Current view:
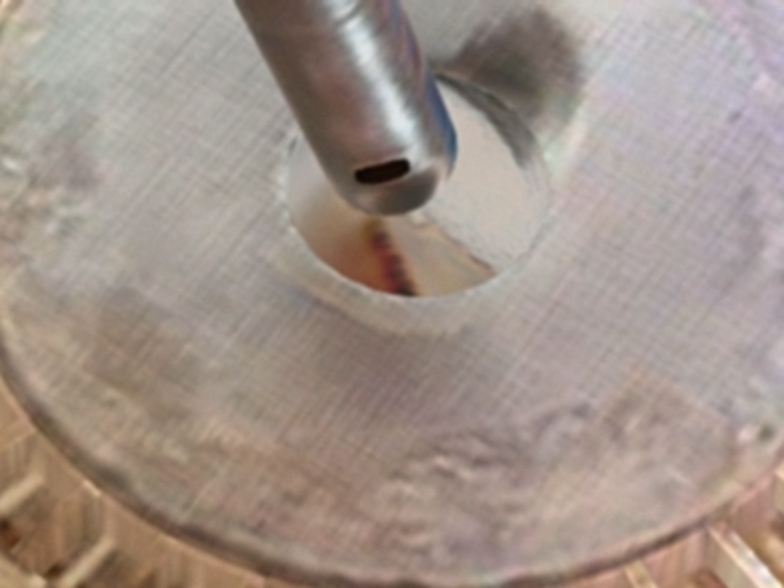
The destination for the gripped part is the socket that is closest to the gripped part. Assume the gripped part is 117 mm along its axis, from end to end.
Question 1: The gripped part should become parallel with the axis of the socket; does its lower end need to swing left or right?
left
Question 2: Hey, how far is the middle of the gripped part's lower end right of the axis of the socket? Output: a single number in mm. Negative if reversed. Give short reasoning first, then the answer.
Lower end at (390, 151), socket at (416, 183)
Gap along the axis ≈ 5.5 mm
Pushed straight in, it lands at (387, 181)
Its miss has a component of 28.9 px left
Scale that way ≈ 9.71 px/mm
Offset = 28.9 / 9.71 = 3.0 mm
=> -3.0
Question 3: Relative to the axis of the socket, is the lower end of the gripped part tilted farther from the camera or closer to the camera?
farther
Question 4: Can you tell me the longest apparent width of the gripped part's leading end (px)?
138
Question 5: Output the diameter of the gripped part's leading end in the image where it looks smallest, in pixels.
129
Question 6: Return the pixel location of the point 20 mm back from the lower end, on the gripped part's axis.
(359, 86)
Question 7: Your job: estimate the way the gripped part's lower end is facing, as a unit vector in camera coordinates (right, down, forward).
[0.17, 0.17, 0.97]
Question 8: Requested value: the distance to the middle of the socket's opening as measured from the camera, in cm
44.0 cm
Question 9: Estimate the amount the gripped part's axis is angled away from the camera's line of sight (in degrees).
20
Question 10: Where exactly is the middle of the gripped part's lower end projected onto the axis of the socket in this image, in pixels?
(419, 154)
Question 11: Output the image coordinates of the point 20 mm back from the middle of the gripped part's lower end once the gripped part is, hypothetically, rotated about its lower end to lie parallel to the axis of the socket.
(399, 37)
